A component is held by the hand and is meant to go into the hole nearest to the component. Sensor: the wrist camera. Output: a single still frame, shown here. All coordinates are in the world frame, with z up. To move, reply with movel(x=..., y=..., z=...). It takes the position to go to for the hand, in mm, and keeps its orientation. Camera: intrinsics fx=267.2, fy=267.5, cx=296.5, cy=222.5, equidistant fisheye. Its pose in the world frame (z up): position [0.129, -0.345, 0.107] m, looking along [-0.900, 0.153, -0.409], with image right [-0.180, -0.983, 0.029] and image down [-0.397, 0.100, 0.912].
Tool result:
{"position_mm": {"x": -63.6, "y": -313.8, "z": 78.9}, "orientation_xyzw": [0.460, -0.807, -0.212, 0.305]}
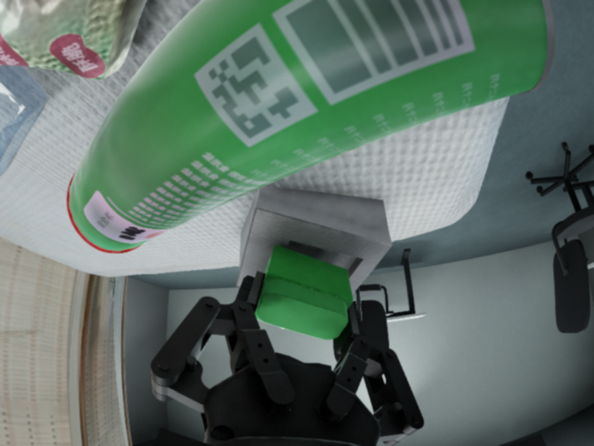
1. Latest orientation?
[0.460, -0.807, -0.212, 0.305]
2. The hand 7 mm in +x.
movel(x=-56.6, y=-313.8, z=78.9)
